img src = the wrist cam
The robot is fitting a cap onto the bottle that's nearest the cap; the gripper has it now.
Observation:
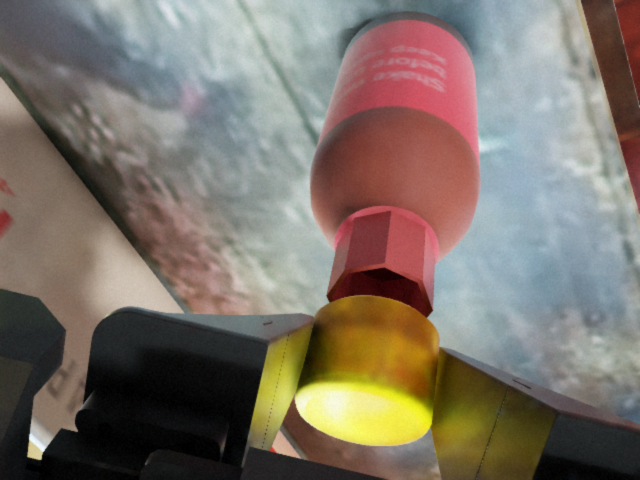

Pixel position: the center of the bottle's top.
[379, 303]
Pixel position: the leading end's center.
[376, 328]
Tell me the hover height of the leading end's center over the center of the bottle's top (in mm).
5
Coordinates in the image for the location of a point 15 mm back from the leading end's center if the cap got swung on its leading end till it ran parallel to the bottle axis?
[371, 370]
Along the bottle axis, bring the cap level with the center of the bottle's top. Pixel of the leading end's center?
[378, 314]
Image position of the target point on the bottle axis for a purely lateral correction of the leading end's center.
[377, 317]
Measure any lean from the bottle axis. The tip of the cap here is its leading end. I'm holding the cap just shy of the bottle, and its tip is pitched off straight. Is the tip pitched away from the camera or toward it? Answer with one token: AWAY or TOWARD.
TOWARD
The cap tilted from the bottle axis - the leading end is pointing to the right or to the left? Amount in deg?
2.2° right
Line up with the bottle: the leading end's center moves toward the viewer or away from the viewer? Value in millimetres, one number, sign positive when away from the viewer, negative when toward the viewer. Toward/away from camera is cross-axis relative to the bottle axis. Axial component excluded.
-4
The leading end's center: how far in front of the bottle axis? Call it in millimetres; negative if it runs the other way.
-4
